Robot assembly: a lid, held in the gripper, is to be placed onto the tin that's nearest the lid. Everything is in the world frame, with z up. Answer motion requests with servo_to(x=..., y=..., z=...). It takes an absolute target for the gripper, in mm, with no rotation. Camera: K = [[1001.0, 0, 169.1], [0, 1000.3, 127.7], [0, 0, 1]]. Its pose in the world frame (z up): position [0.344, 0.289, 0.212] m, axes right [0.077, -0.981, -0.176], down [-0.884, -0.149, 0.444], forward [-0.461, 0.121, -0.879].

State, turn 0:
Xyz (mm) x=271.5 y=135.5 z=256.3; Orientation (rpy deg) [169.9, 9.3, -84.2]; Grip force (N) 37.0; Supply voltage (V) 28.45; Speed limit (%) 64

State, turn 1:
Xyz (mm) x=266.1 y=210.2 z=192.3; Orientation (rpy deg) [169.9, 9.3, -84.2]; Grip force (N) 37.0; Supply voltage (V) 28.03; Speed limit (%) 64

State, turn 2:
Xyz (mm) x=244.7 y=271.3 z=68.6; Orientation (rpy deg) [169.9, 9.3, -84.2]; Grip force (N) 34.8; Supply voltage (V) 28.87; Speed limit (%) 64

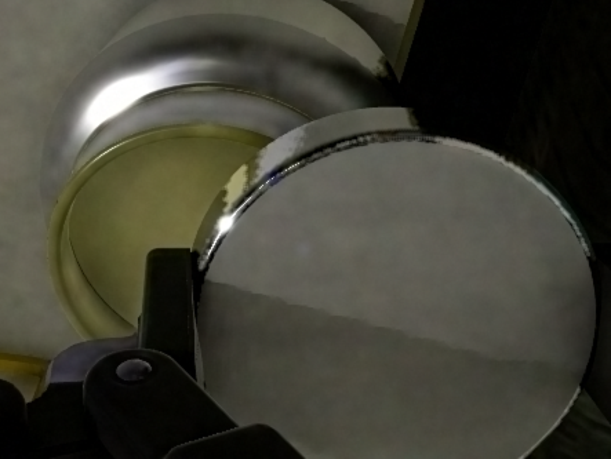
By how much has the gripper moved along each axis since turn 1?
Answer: x=-21.4 y=61.1 z=-123.7

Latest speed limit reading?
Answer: 64%
